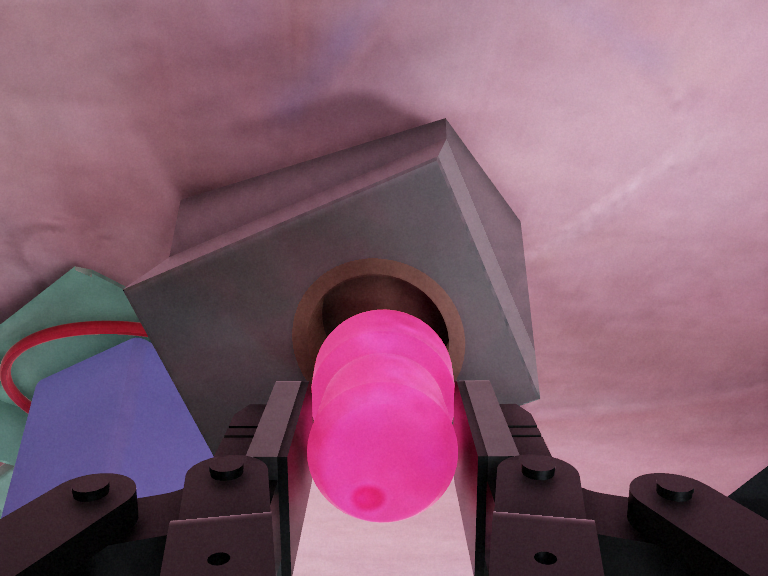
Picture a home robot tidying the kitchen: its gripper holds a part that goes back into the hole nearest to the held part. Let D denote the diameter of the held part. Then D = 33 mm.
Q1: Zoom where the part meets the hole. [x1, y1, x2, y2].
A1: [190, 156, 610, 576]
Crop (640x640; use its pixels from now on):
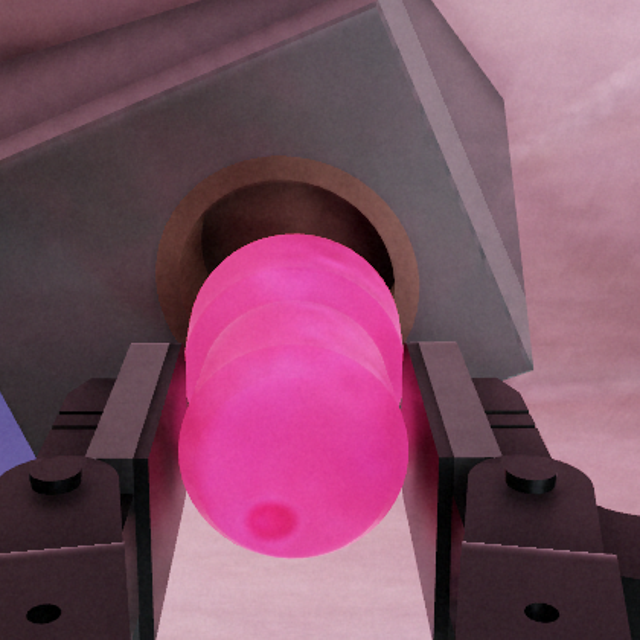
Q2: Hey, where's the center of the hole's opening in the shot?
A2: [285, 284]
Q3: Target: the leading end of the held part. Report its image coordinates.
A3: [294, 330]
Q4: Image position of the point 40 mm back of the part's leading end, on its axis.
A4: [293, 440]
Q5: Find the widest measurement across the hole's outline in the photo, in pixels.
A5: 218 px
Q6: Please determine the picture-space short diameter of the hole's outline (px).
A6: 199 px
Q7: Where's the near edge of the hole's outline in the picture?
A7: [320, 186]
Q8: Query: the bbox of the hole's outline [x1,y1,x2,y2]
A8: [179, 179, 394, 382]
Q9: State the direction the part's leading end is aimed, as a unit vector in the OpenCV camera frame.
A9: [0.00, -0.24, 0.97]
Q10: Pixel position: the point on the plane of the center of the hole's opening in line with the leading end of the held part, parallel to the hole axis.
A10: [301, 310]
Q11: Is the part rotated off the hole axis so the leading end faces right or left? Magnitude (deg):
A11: Left, 6.0°
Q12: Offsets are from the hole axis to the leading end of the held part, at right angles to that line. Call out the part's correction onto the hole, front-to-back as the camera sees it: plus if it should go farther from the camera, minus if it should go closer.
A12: -3.4 mm
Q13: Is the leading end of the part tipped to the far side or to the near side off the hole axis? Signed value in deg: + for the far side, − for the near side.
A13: 6.8
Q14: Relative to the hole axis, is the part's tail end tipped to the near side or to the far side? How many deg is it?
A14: Near side, 6.8°
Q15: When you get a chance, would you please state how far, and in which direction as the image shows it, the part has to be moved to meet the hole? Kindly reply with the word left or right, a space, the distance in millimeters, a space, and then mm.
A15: left 3.9 mm
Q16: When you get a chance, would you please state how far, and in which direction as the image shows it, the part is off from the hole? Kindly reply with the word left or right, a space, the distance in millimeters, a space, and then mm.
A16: right 3.9 mm
